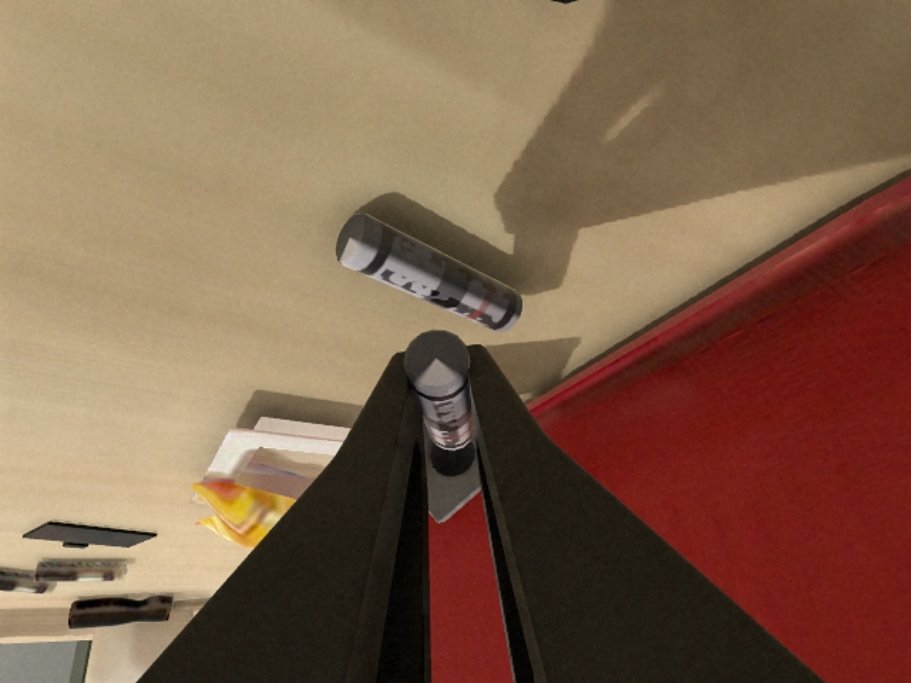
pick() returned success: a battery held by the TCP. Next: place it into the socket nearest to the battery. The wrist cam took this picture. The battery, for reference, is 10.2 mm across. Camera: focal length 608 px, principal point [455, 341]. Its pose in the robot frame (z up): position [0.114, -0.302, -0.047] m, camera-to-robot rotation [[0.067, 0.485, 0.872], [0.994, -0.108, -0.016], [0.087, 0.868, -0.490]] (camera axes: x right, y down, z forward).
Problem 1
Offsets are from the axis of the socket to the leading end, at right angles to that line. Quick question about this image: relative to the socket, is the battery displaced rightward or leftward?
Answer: It's displaced rightward.

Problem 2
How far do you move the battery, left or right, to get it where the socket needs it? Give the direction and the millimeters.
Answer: 1.4 mm left

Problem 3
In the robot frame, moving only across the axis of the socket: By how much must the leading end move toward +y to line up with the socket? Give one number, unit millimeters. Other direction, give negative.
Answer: -1.7

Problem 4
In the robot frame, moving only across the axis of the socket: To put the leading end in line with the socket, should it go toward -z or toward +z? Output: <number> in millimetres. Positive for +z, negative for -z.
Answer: 2.7

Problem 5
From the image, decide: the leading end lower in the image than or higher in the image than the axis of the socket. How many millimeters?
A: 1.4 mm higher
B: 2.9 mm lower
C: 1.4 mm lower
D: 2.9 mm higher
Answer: D

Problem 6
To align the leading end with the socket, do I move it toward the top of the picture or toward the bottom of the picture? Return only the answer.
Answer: down

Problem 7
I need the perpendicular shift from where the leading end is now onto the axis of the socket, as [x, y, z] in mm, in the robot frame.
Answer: [0.7, -1.7, 2.7]

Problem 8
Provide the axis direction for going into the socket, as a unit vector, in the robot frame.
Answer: [0.97, 0.00, -0.23]

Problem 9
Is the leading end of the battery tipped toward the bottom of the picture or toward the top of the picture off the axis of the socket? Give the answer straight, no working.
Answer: down

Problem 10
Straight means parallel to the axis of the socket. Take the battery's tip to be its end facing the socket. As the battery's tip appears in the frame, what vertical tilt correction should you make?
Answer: Tip tilted up
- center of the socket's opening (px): [451, 451]
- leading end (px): [452, 428]
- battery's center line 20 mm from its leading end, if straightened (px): [446, 415]
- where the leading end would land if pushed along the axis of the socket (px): [456, 440]
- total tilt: 7°
